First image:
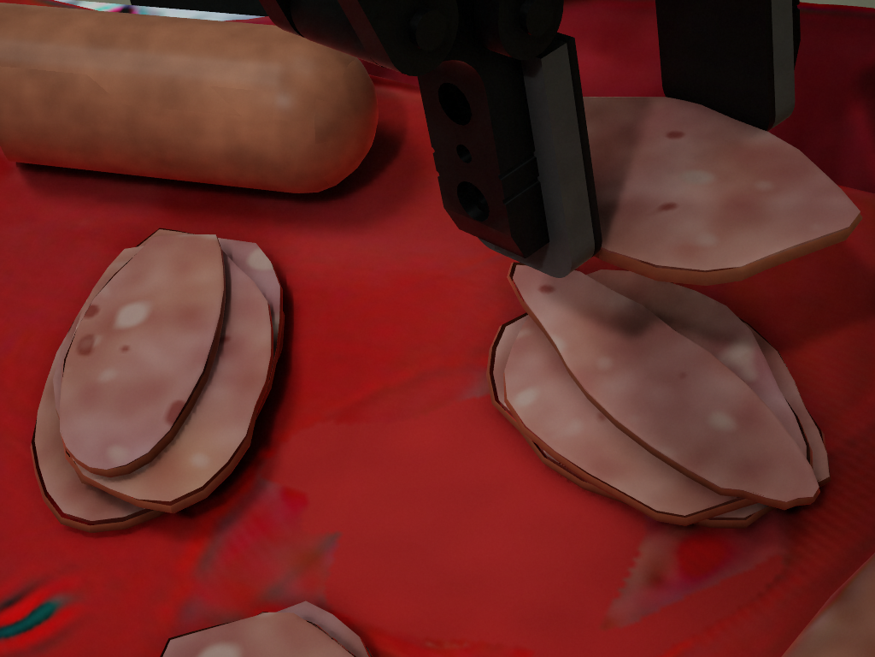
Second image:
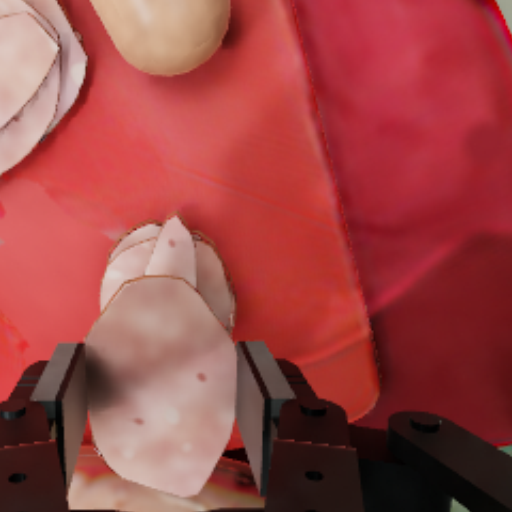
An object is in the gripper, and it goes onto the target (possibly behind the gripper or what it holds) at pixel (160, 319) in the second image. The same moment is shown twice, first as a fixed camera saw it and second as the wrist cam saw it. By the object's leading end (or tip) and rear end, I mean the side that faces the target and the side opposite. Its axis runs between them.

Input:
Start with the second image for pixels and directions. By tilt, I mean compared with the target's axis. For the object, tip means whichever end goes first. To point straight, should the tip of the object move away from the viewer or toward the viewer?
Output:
toward
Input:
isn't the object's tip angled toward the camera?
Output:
no
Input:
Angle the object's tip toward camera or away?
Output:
toward
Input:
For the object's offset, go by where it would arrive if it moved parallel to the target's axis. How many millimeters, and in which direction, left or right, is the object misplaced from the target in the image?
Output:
3.9 mm, right
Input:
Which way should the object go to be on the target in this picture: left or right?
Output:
left
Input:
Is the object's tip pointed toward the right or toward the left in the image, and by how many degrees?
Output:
Toward the left, 5°
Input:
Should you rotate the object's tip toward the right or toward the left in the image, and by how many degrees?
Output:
Toward the right, 5°
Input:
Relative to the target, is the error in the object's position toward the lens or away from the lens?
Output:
Toward the lens
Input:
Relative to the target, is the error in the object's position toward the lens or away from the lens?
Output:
Toward the lens
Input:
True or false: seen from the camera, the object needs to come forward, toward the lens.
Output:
False
